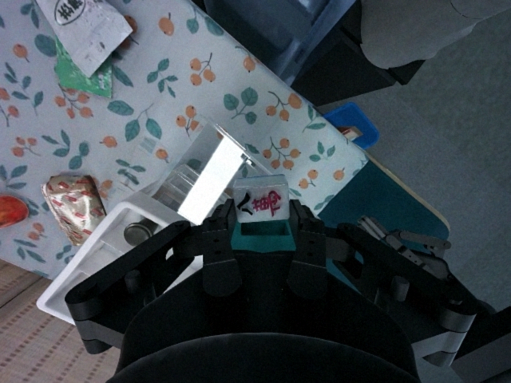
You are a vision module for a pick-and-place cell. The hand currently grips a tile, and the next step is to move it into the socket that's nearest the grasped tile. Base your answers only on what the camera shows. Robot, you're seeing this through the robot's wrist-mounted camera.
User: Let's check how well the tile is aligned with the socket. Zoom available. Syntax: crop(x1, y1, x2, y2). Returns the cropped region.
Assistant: crop(180, 160, 330, 310)
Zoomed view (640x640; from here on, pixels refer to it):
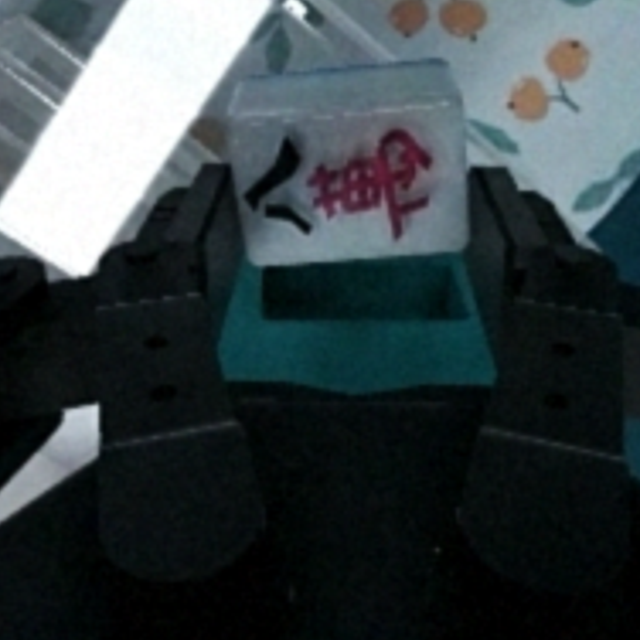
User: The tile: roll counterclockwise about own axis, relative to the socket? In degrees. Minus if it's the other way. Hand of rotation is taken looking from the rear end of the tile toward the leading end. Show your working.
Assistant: Across its leading end, its midline runs from (255,242) to (462,225)
Matched to the socket, that would run from (254,246) to (461,222)
So it's rolled about 4° clockwise
Answer: -4
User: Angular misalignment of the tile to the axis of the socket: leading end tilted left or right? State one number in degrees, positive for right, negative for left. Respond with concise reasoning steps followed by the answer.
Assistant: Leading end at (357,234)
30 mm back along its center line: (343,99)
If it were straight, that would be at (364,94)
The difference has a component of 20.4 px left
At about 5.2 px/mm, that's 20.4 / 5.2 = 3.9 mm
Its rear end leans asin(3.9 / 30) = 7° that way, so its leading end points right
Answer: 7
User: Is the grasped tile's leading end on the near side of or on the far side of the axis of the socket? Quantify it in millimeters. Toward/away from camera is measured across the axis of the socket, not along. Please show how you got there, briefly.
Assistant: Leading end at (357,234), socket at (361,290)
Gap along the axis ≈ 25.7 mm
Pushed straight in, it lands at (353,340)
Its miss has a component of 50.5 px to the near side
Scale that way ≈ 2.37 px/mm
Offset = 50.5 / 2.37 = 21.3 mm
Answer: Near side, 21.3 mm
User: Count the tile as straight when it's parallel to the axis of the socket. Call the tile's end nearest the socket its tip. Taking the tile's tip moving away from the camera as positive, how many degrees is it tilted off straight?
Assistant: 5°
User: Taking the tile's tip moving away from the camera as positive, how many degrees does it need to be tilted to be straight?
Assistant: -5°
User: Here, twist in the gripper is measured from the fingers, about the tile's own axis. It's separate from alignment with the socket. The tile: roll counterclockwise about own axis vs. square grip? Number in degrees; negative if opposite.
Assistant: 0
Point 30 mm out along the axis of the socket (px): (367,176)
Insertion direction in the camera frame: [-0.03, 0.94, 0.33]
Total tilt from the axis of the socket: 9°
